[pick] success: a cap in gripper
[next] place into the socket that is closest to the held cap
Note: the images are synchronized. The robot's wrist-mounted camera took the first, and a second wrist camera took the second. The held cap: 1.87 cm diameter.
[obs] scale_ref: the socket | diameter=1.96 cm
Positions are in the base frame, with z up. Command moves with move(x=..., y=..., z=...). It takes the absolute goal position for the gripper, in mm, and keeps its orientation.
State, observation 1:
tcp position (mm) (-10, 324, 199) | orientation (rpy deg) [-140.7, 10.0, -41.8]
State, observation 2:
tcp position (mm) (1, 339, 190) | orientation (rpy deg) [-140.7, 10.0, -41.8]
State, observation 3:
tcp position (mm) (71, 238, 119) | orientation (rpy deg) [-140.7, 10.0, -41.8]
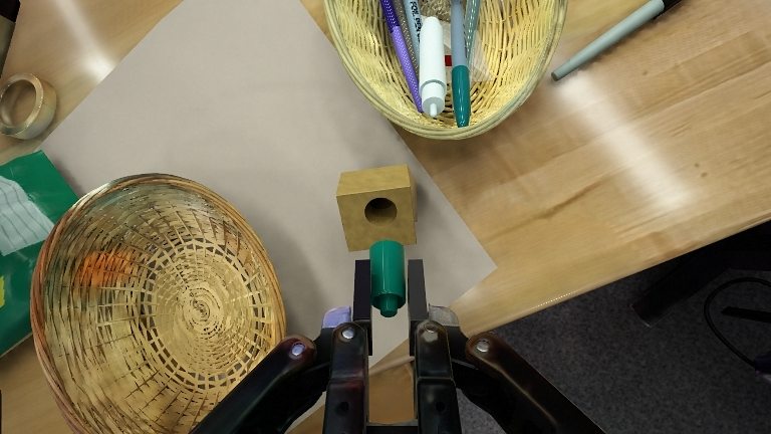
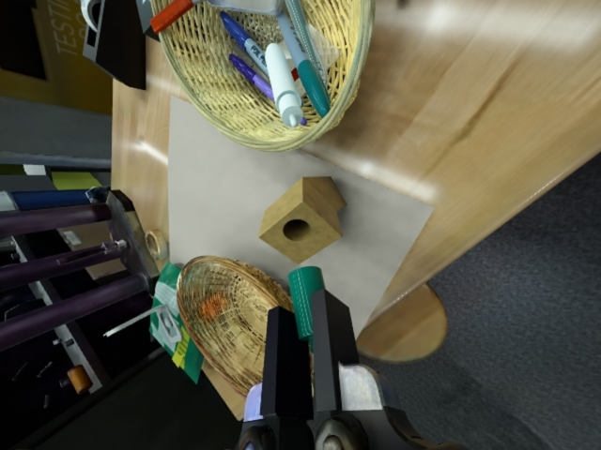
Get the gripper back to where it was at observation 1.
move(x=-10, y=324, z=199)
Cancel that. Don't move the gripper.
move(x=71, y=238, z=119)
